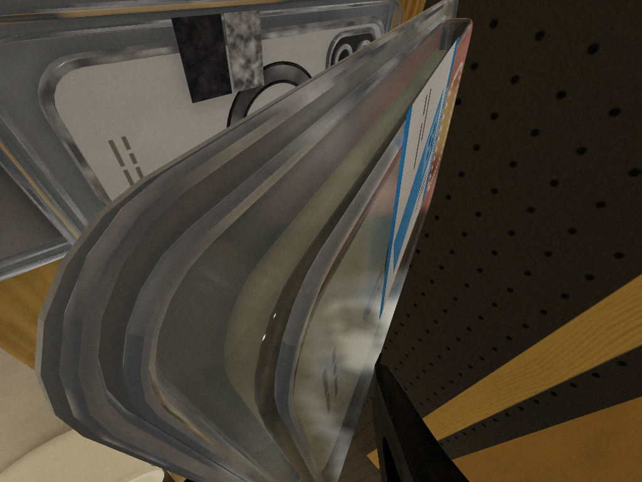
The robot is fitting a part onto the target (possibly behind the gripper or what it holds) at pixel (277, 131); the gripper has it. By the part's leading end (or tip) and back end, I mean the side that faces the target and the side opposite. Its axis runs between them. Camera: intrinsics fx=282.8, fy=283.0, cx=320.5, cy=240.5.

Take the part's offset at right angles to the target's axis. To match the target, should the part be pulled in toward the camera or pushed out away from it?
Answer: Pulled in
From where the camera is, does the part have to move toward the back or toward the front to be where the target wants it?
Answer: front
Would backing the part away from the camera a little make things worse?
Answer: Yes
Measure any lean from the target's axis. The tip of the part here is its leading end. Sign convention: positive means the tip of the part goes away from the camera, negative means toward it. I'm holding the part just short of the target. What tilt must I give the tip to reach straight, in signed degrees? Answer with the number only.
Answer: 9.3
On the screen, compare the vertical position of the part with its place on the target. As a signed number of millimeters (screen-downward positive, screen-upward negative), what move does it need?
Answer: +5.8 mm
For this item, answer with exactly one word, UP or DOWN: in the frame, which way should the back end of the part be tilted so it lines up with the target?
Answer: DOWN
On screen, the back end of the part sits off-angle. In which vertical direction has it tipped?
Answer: Up
